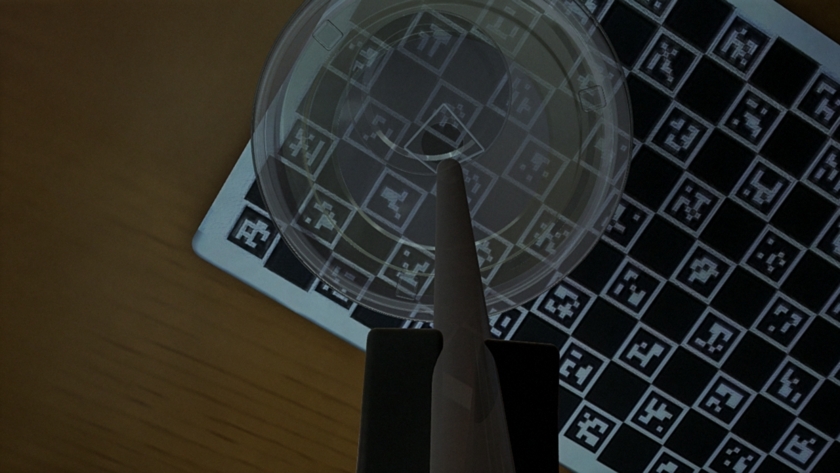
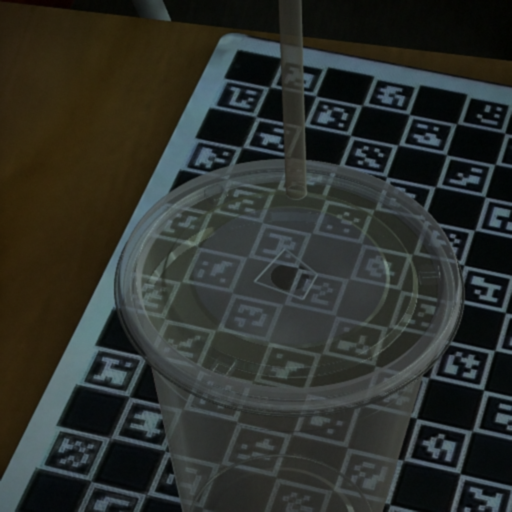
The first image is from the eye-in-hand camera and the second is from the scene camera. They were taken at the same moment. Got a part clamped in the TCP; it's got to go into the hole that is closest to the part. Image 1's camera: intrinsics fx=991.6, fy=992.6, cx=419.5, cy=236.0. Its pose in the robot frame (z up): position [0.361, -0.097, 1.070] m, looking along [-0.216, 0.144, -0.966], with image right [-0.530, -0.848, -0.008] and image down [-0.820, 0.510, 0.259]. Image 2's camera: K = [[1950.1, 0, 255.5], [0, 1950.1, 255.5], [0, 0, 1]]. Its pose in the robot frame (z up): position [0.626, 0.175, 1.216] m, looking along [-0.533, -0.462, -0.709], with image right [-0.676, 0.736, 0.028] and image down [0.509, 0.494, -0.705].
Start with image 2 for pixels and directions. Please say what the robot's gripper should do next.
Tilt the part's back end 4° right, pivoting on its leading end. Shift the part 1.8 mm left. Then slide it straight in.
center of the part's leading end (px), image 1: (449, 170)
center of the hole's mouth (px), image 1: (446, 140)
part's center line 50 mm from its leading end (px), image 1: (452, 204)
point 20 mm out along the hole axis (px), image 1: (448, 153)
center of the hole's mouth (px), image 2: (285, 273)
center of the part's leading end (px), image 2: (296, 192)
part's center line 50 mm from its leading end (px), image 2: (291, 57)
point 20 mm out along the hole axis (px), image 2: (288, 223)
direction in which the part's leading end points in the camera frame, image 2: [0.04, 0.68, 0.73]
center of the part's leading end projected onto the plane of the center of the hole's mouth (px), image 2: (291, 271)
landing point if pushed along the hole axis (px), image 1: (446, 147)
